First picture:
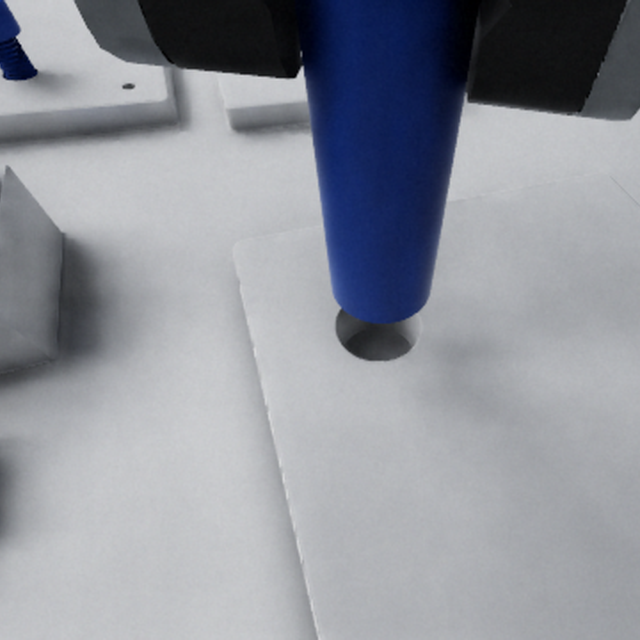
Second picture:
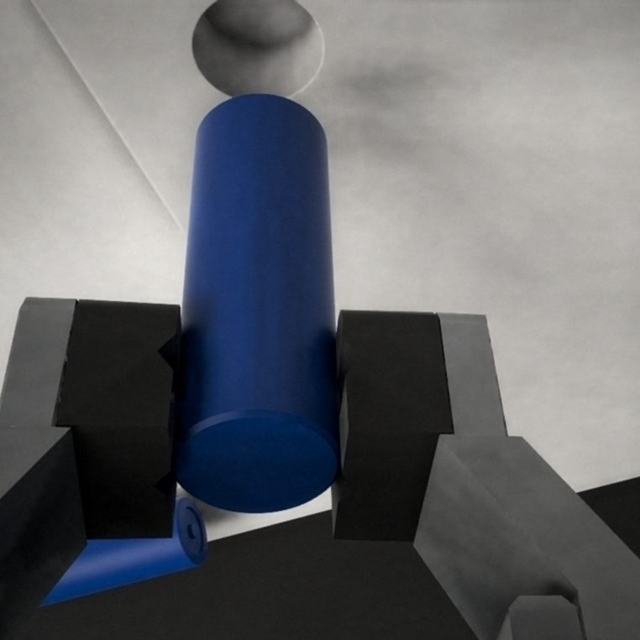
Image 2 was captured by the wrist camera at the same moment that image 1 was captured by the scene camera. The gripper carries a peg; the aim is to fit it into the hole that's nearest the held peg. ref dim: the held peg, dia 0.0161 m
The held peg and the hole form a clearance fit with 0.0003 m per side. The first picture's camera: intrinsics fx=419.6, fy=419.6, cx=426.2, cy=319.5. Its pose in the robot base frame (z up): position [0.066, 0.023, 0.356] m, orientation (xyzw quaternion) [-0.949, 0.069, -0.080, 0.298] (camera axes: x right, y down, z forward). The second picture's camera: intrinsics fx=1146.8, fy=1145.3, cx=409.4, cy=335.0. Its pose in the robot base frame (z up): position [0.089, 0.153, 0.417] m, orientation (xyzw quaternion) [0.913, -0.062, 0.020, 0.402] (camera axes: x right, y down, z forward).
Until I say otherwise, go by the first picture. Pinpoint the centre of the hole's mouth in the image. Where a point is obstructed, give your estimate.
(378, 324)

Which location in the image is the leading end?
(381, 284)

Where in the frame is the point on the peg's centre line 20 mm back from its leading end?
(384, 181)

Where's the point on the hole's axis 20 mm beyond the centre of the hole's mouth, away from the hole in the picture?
(381, 253)

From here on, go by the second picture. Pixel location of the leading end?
(261, 145)

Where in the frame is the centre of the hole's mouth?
(258, 49)

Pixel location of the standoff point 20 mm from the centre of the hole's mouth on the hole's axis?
(258, 143)

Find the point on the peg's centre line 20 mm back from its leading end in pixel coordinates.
(260, 256)

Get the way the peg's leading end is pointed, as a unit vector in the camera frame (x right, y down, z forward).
[-0.08, -0.73, 0.68]

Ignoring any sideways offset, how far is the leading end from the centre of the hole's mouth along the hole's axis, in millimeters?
16 mm

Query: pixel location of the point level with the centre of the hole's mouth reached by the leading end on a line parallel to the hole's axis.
(261, 70)

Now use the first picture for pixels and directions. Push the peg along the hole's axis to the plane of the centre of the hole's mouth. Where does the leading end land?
(379, 338)

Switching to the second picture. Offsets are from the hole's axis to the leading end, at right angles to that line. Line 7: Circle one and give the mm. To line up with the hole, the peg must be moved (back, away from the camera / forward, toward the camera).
Forward, toward the camera, 3 mm

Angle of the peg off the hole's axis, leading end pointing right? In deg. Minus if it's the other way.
0

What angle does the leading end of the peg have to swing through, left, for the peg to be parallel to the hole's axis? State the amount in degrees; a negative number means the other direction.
0

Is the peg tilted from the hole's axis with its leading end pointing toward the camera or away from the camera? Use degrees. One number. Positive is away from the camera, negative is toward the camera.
0

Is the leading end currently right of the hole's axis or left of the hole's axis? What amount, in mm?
0 mm

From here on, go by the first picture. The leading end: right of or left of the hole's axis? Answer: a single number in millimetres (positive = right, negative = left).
0
